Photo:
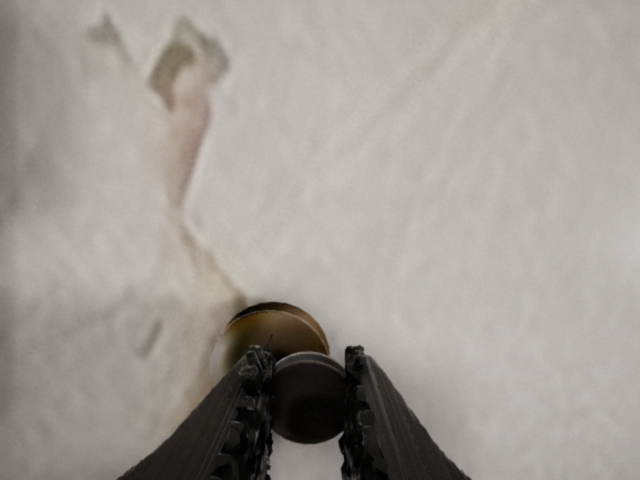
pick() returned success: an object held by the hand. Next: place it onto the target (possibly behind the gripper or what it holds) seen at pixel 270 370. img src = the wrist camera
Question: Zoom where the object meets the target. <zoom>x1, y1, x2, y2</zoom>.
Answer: <zoom>170, 140, 500, 470</zoom>
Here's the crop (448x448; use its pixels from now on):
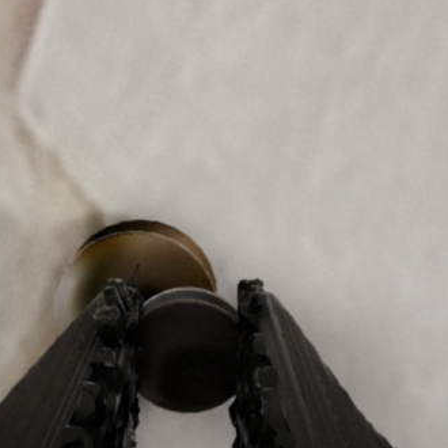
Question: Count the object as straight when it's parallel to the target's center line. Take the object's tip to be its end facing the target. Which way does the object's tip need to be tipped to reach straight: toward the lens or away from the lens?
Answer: Away from the lens, by 10°.
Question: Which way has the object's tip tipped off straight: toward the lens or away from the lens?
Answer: Toward the lens, by 10°.
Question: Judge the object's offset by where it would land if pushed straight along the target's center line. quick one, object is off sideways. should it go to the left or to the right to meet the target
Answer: to the left
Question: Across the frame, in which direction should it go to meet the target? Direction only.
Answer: left
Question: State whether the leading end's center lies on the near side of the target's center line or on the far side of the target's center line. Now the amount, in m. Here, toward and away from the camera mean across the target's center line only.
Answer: far side, 0.0013 m
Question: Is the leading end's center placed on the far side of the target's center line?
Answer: yes
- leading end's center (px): (187, 341)
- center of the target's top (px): (135, 313)
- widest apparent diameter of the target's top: 166 px
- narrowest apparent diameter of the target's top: 159 px
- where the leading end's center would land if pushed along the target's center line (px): (188, 329)
